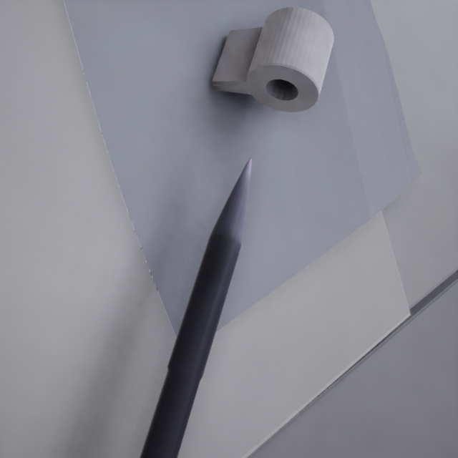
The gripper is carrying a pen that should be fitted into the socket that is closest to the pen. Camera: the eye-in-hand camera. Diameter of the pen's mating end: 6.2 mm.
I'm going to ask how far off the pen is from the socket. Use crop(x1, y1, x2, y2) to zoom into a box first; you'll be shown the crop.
crop(160, 30, 430, 300)
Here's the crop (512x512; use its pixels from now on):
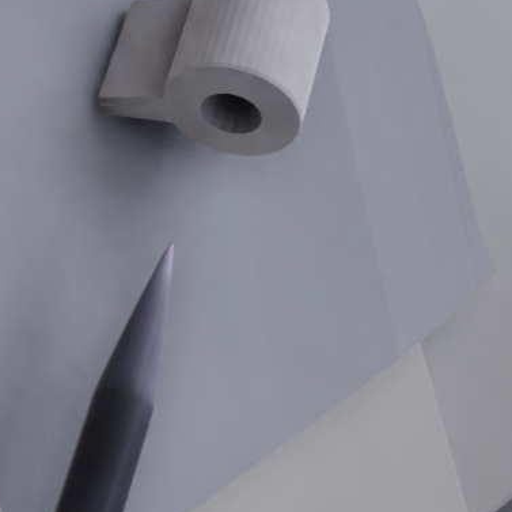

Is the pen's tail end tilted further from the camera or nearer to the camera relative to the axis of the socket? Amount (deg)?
0°

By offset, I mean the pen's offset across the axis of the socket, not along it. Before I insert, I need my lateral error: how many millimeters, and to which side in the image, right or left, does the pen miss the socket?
3.1 mm, left

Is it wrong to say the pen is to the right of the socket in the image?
Yes

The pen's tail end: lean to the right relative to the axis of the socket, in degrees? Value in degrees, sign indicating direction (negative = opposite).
0

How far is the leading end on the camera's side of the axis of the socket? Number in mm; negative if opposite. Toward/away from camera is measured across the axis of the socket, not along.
0.5

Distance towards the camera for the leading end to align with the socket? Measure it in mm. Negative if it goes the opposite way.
-0.5

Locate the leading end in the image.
(171, 244)

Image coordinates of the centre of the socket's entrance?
(230, 114)

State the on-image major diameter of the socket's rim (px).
63 px

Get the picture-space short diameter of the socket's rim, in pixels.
38 px

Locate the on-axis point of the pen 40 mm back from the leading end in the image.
(94, 500)

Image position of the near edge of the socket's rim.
(236, 95)

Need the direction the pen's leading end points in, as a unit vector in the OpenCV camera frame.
[0.27, -0.91, 0.32]

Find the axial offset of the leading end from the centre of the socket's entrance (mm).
25.0 mm

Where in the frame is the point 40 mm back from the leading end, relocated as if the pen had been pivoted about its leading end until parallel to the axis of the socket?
(94, 500)

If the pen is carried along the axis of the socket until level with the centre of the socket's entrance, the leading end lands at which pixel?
(212, 106)
